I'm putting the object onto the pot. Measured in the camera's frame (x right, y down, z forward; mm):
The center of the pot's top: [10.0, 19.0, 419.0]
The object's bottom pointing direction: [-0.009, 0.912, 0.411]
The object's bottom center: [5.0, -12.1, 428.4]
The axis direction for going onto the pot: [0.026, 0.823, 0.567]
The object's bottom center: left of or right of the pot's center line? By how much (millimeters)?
5 mm left
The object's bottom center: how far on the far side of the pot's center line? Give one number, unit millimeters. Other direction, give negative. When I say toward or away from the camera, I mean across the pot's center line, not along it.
25
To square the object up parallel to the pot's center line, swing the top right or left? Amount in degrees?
2.0 degrees left
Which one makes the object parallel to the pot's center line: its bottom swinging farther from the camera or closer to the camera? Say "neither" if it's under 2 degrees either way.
farther
